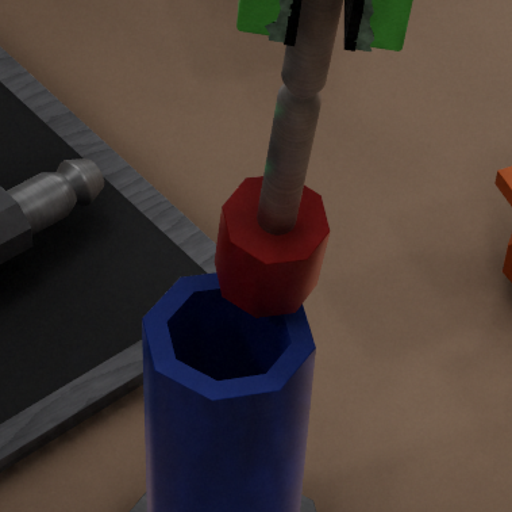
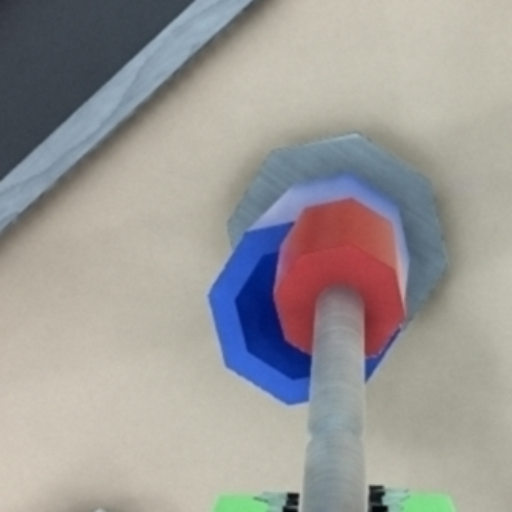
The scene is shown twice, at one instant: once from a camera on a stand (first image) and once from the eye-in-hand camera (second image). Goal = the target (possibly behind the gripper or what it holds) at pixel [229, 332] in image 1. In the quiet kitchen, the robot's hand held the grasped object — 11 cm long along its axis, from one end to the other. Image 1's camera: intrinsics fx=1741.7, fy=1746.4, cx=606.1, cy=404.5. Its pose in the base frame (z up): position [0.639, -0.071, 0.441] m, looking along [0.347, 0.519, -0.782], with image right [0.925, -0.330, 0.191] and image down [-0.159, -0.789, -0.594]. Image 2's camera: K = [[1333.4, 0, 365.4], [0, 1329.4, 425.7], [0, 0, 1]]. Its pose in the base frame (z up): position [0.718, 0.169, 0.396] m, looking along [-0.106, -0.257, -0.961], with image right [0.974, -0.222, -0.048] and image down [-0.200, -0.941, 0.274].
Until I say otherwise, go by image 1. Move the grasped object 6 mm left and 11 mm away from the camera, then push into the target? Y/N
No. That move goes the wrong way. Tilt the grasped object's rear end 3° left and 12° away from the camera, pivoting on its leading end. Shift the grasped object 6 mm left and 11 mm towards the camera. Then push it straight in.
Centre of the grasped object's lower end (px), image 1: (265, 273)
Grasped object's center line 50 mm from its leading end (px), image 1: (293, 129)
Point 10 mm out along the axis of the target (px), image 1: (230, 298)
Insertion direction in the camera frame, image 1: [-0.19, 0.59, 0.78]
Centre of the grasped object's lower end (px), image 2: (341, 255)
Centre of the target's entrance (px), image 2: (304, 312)
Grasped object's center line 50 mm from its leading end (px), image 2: (337, 397)
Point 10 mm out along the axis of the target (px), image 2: (298, 325)
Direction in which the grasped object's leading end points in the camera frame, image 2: [-0.01, -0.47, 0.88]
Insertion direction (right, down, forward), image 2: [0.05, -0.27, 0.96]
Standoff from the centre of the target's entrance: 5 mm
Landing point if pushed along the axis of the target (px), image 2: (343, 250)
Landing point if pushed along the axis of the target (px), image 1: (264, 291)
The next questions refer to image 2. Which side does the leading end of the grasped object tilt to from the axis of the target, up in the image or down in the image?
Up
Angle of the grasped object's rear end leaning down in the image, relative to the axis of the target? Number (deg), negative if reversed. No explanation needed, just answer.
12
